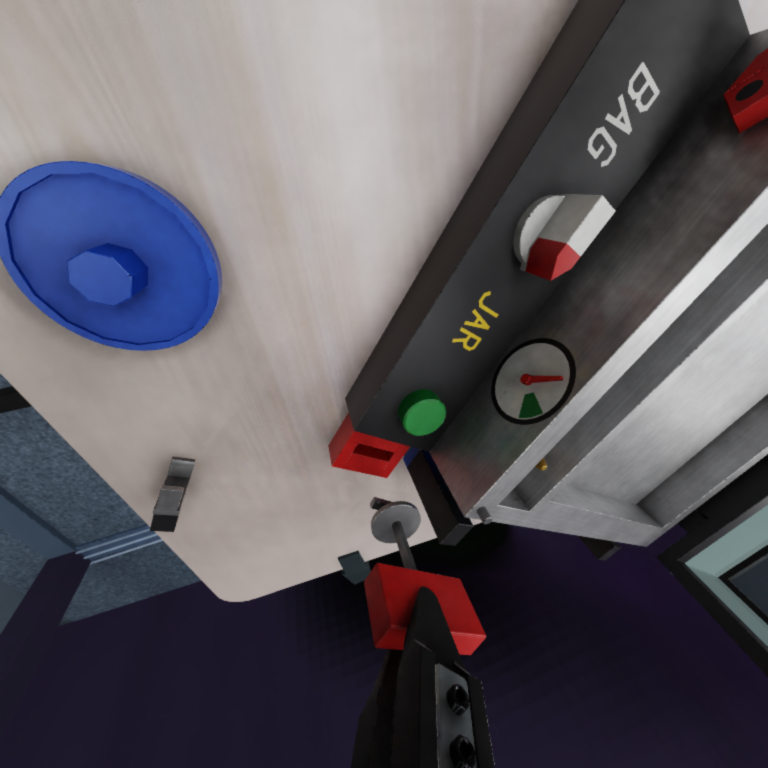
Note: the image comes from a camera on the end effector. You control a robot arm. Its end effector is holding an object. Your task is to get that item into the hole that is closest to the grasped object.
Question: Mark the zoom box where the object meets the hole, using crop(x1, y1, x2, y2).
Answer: crop(250, 350, 470, 570)
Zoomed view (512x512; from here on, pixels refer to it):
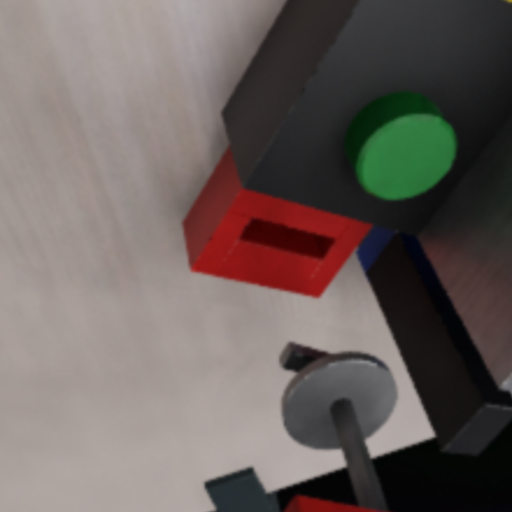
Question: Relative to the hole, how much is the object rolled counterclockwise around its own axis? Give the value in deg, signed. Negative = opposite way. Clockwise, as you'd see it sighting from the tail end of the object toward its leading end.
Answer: -1
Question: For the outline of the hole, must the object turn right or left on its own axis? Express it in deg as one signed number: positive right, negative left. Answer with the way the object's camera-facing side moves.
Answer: -1
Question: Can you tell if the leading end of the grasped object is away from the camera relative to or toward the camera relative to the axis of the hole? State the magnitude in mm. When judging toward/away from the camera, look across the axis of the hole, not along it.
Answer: 6.1 mm away
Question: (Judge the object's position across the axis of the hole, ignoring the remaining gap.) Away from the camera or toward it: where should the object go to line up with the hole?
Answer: Toward it
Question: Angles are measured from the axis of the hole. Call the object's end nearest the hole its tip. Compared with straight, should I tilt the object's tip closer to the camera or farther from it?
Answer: Closer to the camera.
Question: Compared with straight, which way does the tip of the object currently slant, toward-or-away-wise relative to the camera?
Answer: Away from the camera
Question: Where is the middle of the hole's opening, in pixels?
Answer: [289, 239]
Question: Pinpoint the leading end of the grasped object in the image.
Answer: [325, 357]
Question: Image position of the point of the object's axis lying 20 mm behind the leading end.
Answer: [347, 425]
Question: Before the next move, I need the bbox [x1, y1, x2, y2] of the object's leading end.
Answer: [278, 337, 370, 375]
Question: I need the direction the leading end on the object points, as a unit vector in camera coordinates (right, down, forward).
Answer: [-0.22, -0.38, 0.90]
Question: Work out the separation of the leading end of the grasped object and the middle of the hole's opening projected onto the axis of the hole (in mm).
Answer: 33.6
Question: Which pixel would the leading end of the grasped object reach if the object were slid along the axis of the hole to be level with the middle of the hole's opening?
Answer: [291, 255]
